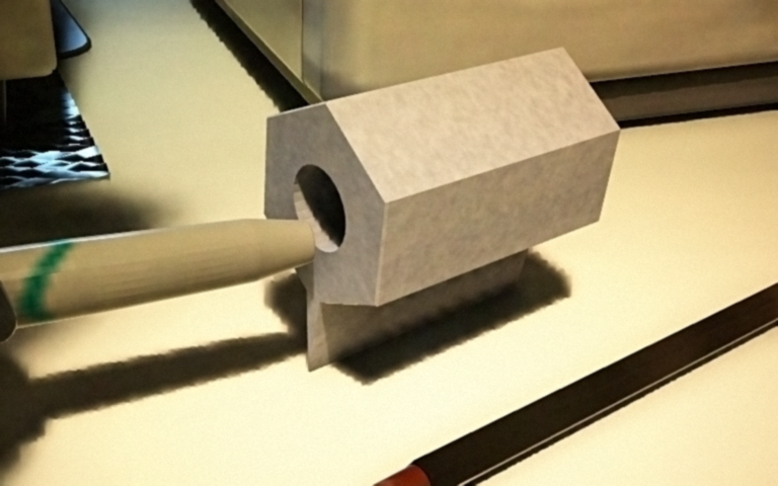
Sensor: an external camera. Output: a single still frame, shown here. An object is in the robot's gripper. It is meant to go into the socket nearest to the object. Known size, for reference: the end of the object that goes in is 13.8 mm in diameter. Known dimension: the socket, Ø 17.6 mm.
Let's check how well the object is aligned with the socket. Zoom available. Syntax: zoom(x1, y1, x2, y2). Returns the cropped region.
zoom(60, 0, 430, 370)
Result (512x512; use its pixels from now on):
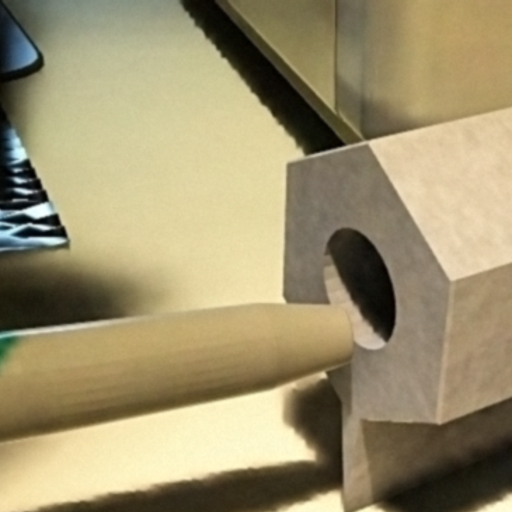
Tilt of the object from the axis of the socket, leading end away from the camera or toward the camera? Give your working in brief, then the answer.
If it were straight, the object would be seen about 60° from end-on
It's seen about 70° from end-on
Its rear end leans 70 - 60 = 10° away from the camera, so its leading end points toward the camera
Answer: Toward
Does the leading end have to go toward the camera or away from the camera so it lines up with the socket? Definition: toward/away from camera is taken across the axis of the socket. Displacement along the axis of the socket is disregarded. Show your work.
Leading end at (344, 334), socket at (358, 289)
Gap along the axis ≈ 2.3 mm
Pushed straight in, it lands at (357, 329)
Its miss has a component of 13.4 px away from the camera
Scale that way ≈ 3.62 px/mm
Offset = 13.4 / 3.62 = 3.7 mm
Answer: Toward
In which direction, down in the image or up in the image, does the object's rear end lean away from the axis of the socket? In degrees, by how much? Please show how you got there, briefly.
Leading end at (344, 334)
30 mm back along its center line: (133, 367)
If it were straight, that would be at (152, 396)
The difference has a component of 33.0 px up in the image
At about 7.61 px/mm, that's 33.0 / 7.61 = 4.3 mm
Its rear end leans asin(4.3 / 30) = 8° that way, so its leading end points down in the image
Answer: 8° up
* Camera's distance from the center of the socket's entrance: 19.5 cm
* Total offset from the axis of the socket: 6.6 mm
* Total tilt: 13°
